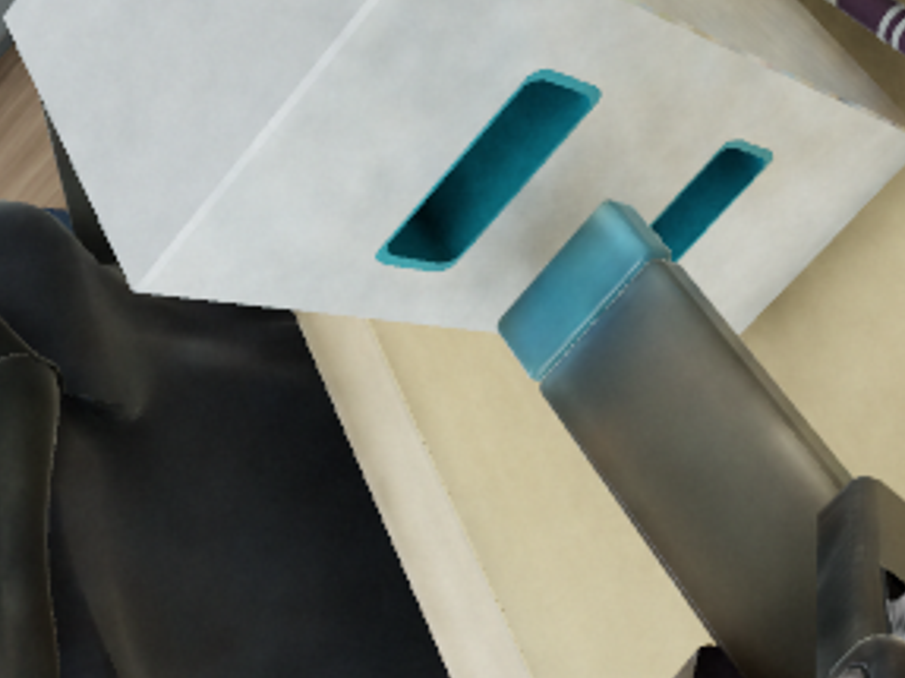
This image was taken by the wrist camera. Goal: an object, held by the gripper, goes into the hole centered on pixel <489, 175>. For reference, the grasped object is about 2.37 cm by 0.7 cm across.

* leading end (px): (560, 262)
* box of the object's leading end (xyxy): [487, 192, 633, 328]
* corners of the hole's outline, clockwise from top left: (532, 75), (597, 98), (450, 265), (379, 253)
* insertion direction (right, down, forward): [-0.54, -0.66, 0.52]
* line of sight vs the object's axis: 62 deg
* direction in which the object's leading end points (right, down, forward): [-0.57, -0.65, 0.50]
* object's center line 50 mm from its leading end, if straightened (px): (785, 585)
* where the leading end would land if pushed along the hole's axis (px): (537, 229)
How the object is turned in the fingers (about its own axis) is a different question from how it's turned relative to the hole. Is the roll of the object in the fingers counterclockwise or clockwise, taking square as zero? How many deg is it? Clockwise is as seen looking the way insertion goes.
clockwise, 2 deg
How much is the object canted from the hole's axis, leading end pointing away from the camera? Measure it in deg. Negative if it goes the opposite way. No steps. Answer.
0
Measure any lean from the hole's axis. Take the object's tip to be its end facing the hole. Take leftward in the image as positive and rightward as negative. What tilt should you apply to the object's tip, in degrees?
-2°
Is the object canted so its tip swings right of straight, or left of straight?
Left
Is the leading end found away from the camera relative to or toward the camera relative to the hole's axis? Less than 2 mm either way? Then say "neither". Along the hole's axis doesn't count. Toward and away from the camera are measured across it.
away
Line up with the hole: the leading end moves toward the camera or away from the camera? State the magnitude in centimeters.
toward, 1.71 cm
